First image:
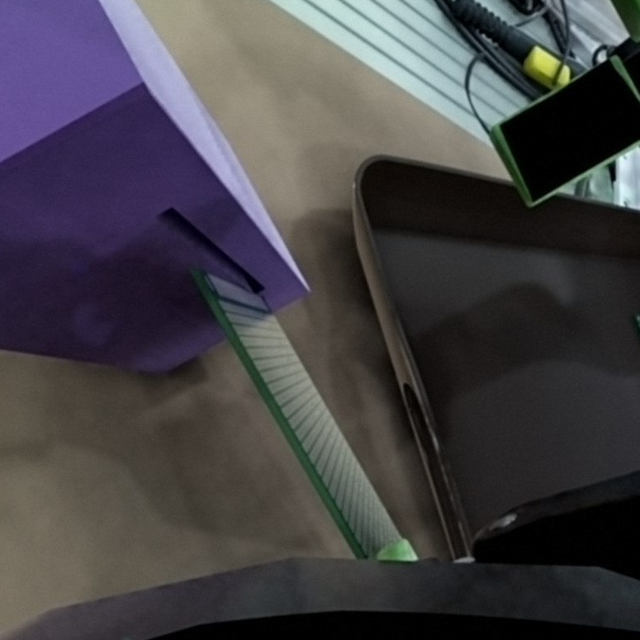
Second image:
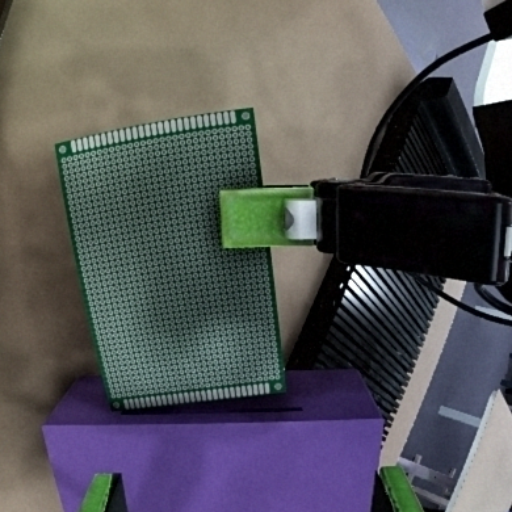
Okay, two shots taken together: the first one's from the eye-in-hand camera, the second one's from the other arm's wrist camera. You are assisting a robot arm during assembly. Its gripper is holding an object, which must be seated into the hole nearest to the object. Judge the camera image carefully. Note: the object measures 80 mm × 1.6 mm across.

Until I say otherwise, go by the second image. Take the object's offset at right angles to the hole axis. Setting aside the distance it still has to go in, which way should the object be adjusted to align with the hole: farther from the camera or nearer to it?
Nearer

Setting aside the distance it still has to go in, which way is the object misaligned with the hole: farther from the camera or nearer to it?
Farther

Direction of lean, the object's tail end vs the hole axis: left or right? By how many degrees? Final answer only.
left, 6°

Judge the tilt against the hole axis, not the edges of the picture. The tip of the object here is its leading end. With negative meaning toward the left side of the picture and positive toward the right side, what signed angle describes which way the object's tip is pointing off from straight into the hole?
+6°
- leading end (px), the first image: (234, 286)
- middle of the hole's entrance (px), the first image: (223, 262)
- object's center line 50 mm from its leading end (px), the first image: (340, 469)
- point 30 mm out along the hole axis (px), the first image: (288, 377)
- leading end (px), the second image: (196, 401)
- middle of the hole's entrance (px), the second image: (210, 411)
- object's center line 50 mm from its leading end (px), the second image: (176, 292)
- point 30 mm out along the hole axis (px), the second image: (206, 348)
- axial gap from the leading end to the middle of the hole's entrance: 4 mm
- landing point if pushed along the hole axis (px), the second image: (197, 410)
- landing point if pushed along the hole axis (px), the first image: (225, 269)
